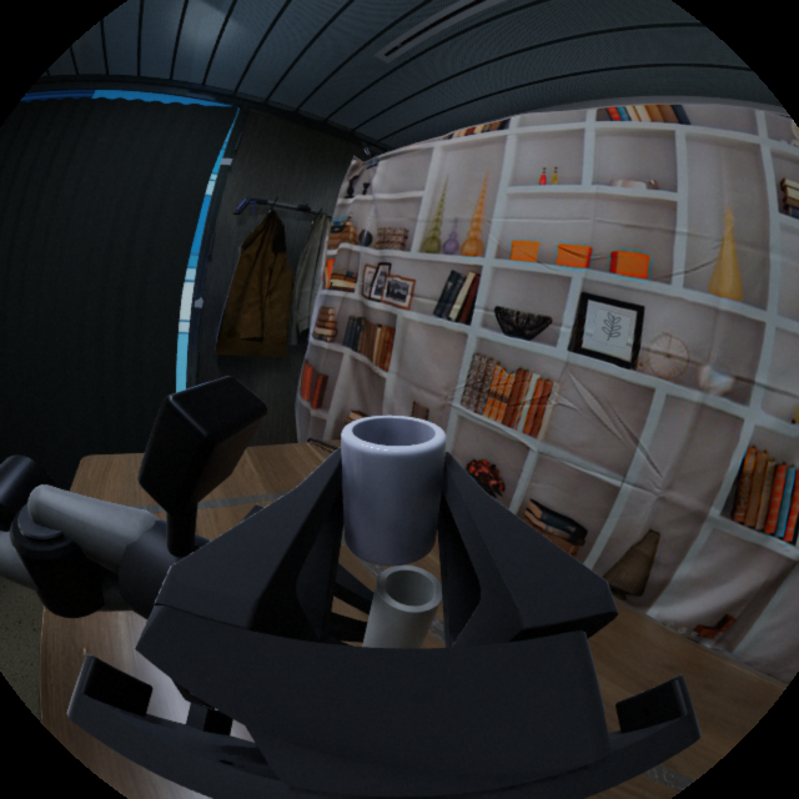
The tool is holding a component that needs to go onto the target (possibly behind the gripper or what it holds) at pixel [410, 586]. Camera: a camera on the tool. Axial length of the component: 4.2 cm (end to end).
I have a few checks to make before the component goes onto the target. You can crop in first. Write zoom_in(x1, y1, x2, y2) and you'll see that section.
zoom_in(270, 380, 550, 660)
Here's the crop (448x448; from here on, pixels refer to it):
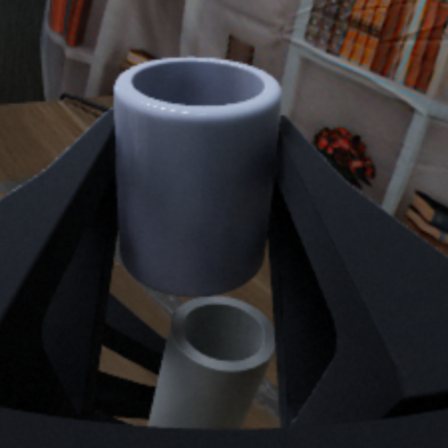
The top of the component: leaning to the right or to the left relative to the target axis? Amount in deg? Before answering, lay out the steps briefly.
Bottom at [192, 251]
30 mm back along its center line: [196, 136]
If it were straight, that would be at [216, 137]
The difference has a component of 19.5 px to the left
At about 4.85 px/mm, that's 19.5 / 4.85 = 4.0 mm
Its top leans asin(4.0 / 30) = 8° that way, so its bottom points to the right
=> Left, 8°
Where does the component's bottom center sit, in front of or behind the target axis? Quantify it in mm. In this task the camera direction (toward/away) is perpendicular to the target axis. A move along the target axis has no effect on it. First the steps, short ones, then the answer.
Bottom at [192, 251], target at [224, 330]
Gap along the axis ≈ 17.8 mm
Pushed straight on, it lands at [180, 305]
Its miss has a component of 14.5 px away from the viewer
Scale that way ≈ 2.74 px/mm
Offset = 14.5 / 2.74 = 5.3 mm
=> Behind, 5.3 mm
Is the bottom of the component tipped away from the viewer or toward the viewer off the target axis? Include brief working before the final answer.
Bottom at [192, 251]
30 mm back along its center line: [196, 136]
If it were straight, that would be at [216, 137]
The difference has a component of 1.9 px toward the viewer
At about 2.06 px/mm, that's 1.9 / 2.06 = 0.9 mm
Its top leans asin(0.9 / 30) = 2° that way, so its bottom points away from the viewer
=> Away
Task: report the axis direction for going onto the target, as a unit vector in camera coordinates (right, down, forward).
[-0.18, 0.96, 0.24]
